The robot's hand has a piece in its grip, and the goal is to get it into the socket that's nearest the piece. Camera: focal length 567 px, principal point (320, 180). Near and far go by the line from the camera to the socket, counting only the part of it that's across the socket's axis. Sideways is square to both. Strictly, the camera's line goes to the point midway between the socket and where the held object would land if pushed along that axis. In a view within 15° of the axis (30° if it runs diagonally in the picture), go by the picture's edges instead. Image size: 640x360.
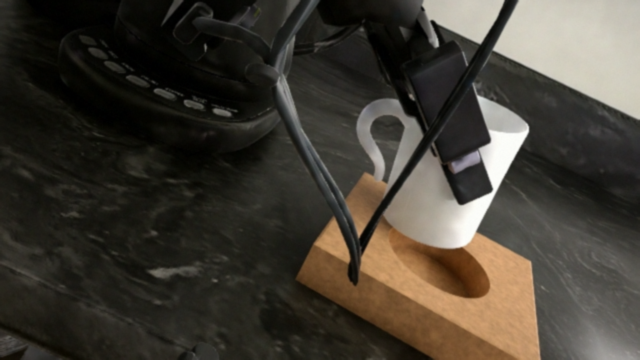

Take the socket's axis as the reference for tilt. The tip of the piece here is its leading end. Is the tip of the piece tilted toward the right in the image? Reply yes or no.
yes
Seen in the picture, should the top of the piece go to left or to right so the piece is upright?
right
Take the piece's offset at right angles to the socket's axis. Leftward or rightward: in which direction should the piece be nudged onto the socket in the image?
Rightward
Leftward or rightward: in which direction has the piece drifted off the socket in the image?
Leftward
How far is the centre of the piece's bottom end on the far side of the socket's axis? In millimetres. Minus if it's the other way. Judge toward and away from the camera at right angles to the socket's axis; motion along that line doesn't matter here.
28.0
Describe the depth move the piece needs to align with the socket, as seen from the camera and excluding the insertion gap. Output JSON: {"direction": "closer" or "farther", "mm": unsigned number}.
{"direction": "closer", "mm": 28.0}
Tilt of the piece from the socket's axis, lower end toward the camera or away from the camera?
Away
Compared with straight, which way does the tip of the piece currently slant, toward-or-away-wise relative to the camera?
Away from the camera
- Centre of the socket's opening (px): (439, 258)
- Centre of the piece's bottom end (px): (425, 221)
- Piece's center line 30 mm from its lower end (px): (440, 183)
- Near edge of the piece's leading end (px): (412, 241)
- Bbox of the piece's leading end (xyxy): [380, 197, 470, 249]
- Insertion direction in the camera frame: [-0.39, 0.82, 0.42]
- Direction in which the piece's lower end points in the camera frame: [-0.25, 0.86, 0.44]
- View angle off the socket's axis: 64.2°
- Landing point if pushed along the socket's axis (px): (422, 227)
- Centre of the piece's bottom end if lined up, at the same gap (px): (442, 252)
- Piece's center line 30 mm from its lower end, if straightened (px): (447, 185)
